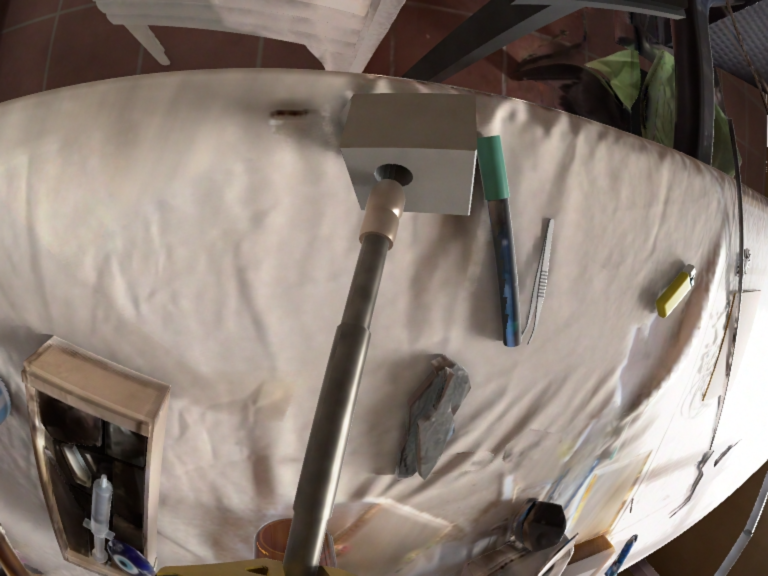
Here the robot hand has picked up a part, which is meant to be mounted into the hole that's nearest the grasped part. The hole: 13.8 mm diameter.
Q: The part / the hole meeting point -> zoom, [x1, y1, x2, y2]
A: [300, 120, 500, 320]
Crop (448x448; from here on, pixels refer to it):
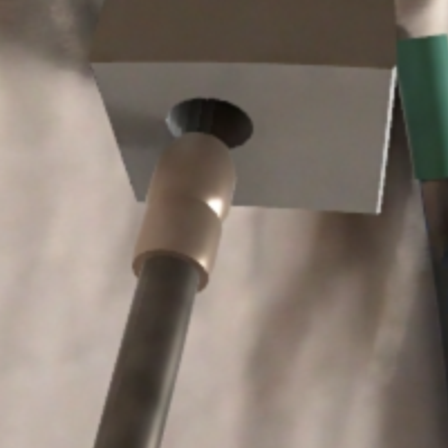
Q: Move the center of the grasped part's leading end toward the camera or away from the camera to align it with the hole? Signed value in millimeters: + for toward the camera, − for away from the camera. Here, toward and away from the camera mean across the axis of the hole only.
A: 5.5
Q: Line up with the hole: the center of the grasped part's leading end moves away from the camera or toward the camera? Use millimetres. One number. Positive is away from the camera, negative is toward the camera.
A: -5.5
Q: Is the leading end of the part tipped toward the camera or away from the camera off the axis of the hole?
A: away
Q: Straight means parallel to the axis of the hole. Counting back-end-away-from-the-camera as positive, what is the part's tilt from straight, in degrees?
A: -7 degrees
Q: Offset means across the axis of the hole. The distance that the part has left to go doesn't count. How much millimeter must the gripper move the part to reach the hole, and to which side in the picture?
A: 0.7 mm to the right
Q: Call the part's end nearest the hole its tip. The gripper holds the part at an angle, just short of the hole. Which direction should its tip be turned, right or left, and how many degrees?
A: Left, 4 degrees
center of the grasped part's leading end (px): [201, 149]
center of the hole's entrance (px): [209, 125]
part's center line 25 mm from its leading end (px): [171, 269]
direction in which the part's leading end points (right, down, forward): [0.19, -0.87, 0.46]
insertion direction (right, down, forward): [0.13, -0.93, 0.34]
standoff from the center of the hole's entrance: 1.0 mm
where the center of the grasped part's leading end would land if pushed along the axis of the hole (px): [202, 144]
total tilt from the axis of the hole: 8°
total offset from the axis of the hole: 5.5 mm
